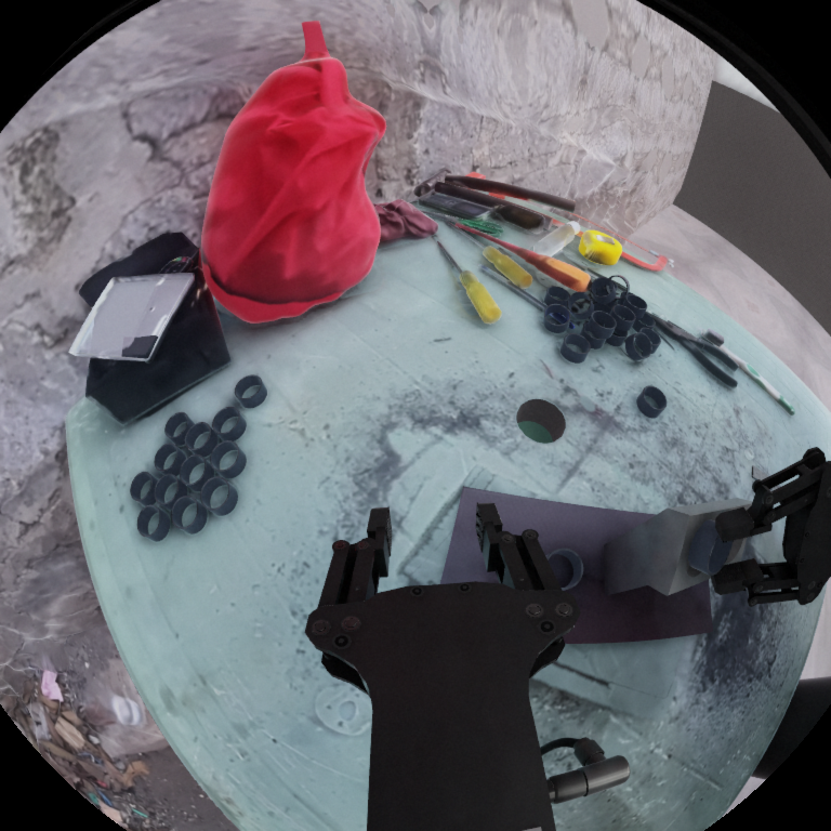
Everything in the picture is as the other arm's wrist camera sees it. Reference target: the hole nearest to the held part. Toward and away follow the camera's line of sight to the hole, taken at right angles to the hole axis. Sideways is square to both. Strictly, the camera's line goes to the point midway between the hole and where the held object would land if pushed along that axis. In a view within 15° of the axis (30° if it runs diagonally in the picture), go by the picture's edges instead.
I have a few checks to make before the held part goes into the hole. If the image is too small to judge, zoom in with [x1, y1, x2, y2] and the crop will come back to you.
[640, 480, 770, 610]
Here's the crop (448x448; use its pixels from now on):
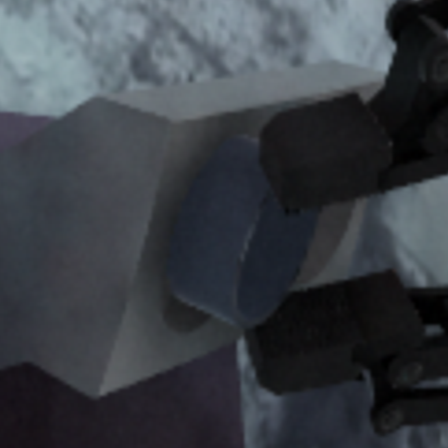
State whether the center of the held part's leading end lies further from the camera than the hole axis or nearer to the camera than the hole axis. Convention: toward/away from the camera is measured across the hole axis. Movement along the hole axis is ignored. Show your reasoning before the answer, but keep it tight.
Leading end at (216, 219), hole at (214, 246)
Gap along the axis ≈ 0.3 mm
Pushed straight in, it lands at (215, 218)
Its miss has a component of 9.9 px nearer to the camera
Scale that way ≈ 2.36 px/mm
Offset = 9.9 / 2.36 = 4.2 mm
=> Nearer
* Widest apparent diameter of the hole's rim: 191 px
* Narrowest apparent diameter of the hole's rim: 75 px
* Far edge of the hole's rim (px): (248, 258)
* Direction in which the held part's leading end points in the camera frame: [-0.19, -0.05, 0.98]
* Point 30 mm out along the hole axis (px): (348, 299)
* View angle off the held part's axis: 63 degrees
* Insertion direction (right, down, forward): [-0.19, -0.04, 0.98]
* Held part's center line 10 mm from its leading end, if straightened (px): (260, 235)
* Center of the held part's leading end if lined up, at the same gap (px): (216, 246)
